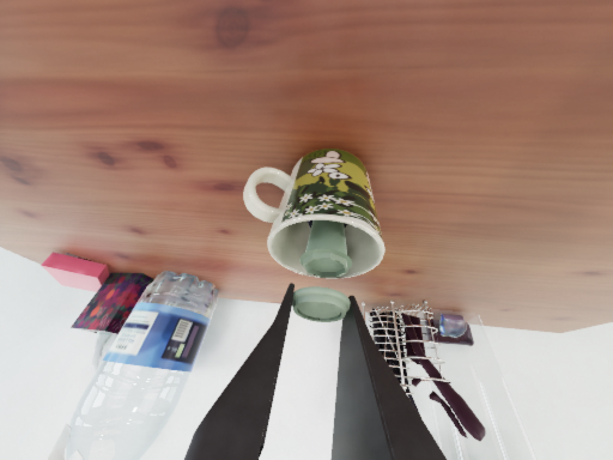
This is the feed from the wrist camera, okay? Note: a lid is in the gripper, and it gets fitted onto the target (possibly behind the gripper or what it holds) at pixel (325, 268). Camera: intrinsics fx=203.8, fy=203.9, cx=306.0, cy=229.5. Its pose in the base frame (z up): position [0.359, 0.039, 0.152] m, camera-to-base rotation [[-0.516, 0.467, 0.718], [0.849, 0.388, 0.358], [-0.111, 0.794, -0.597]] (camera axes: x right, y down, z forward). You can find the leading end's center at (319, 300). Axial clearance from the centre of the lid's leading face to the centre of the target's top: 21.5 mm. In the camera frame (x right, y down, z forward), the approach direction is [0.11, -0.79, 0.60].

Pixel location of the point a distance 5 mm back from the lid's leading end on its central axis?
(319, 309)
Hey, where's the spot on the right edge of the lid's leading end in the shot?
(349, 303)
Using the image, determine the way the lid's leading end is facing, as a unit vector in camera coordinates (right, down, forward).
[0.11, -0.73, 0.68]
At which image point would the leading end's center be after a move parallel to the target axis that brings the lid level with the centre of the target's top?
(322, 268)
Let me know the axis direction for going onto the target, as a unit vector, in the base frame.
[0.00, 0.00, -1.00]
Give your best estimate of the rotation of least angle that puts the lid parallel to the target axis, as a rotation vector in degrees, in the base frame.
[-3, 5, 0]
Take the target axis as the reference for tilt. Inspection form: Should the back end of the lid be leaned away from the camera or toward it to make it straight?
The back end should be leaned 6.1° away from the camera.
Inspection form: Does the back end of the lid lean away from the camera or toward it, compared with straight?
The back end leans 6.1° toward the camera.
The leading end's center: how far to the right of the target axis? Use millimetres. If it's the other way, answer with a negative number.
-2
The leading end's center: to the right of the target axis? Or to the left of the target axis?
left
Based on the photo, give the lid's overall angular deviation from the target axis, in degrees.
6.1
